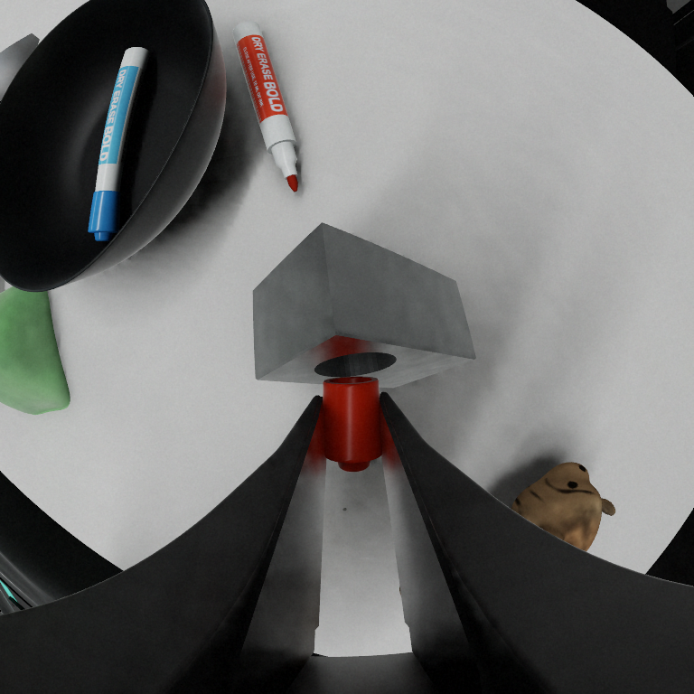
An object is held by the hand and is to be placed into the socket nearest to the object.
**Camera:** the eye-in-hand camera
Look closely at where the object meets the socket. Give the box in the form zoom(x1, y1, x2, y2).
zoom(230, 340, 440, 550)
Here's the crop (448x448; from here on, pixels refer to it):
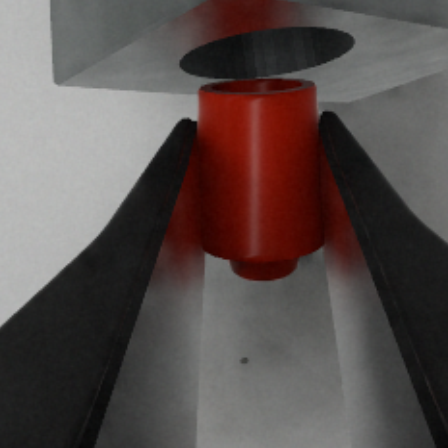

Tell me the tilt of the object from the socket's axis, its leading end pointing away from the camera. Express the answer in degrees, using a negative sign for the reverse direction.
-21

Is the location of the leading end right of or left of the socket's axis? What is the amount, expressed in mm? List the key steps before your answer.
Leading end at (257, 85), socket at (267, 55)
Gap along the axis ≈ 3.7 mm
Pushed straight in, it lands at (253, 60)
Its miss has a component of 14.2 px left
Scale that way ≈ 7.04 px/mm
Offset = 14.2 / 7.04 = 2.0 mm
Answer: Left, 2.0 mm

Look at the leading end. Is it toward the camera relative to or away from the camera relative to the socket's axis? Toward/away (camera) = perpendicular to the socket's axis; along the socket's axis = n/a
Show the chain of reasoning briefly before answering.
Leading end at (257, 85), socket at (267, 55)
Gap along the axis ≈ 3.7 mm
Pushed straight in, it lands at (253, 60)
Its miss has a component of 3.0 px away from the camera
Scale that way ≈ 1.83 px/mm
Offset = 3.0 / 1.83 = 1.6 mm
Answer: Away

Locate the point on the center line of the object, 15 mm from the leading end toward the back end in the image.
(261, 187)

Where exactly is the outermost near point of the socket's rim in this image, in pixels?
(264, 29)

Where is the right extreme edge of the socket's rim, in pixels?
(354, 43)

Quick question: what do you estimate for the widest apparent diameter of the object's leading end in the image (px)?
119 px

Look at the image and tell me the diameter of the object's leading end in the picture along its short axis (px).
17 px

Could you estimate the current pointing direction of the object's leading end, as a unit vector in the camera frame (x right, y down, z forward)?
[-0.04, -1.00, -0.04]

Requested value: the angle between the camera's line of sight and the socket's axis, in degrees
75 deg

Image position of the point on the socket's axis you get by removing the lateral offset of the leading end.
(270, 81)

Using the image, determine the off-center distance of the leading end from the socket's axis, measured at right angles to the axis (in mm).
2.6 mm
